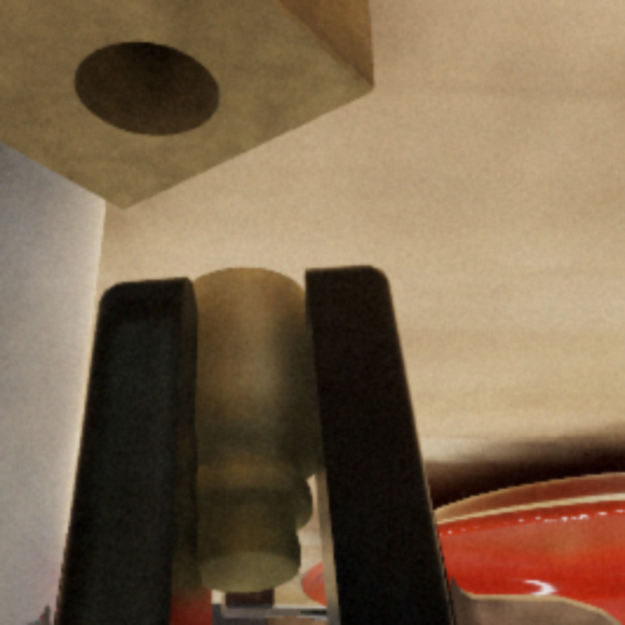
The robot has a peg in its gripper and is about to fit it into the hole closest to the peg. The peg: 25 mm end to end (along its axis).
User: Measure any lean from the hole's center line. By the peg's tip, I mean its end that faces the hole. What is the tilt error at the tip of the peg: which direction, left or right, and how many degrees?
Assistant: Left, 2°
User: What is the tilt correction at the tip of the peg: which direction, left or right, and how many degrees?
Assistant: Right, 2°
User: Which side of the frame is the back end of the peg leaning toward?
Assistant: Right
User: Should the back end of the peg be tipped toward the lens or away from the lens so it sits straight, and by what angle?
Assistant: Away from the lens, 11°
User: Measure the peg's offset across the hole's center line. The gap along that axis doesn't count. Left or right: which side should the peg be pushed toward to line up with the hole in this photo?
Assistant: left
